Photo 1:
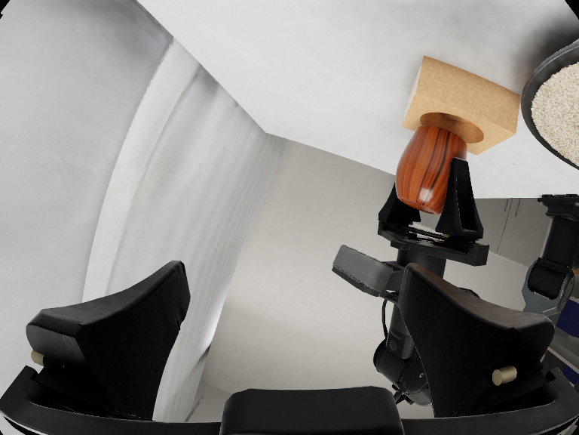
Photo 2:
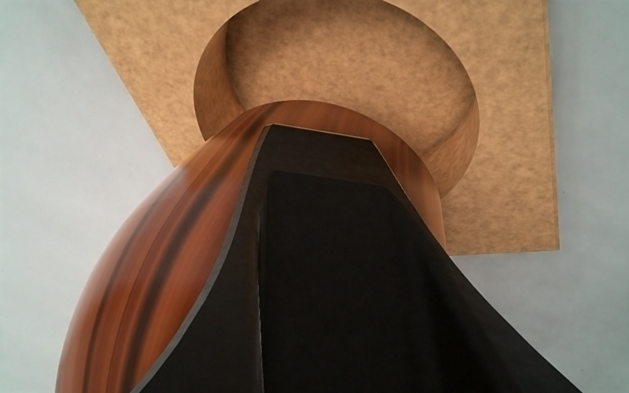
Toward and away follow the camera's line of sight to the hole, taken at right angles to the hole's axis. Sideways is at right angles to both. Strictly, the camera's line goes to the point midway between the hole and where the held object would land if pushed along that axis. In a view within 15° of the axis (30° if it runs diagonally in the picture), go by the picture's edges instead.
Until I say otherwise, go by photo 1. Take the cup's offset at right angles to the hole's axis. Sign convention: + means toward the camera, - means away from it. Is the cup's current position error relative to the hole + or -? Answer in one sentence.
The error is -.

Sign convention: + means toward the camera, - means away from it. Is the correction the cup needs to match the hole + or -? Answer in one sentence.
The correction is +.

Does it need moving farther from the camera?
No.

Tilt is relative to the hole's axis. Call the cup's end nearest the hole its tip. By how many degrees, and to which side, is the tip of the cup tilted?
3° to the right

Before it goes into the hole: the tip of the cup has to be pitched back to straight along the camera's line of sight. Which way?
Toward the lens

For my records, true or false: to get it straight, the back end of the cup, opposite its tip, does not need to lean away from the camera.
False

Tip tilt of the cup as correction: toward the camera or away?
As correction, the tip should be tilted 4° toward the camera.

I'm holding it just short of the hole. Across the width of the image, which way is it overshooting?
To the left.

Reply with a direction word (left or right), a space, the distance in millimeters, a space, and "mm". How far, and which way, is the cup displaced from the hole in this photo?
left 8.5 mm

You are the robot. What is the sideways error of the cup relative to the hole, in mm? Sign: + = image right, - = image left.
-8.5 mm
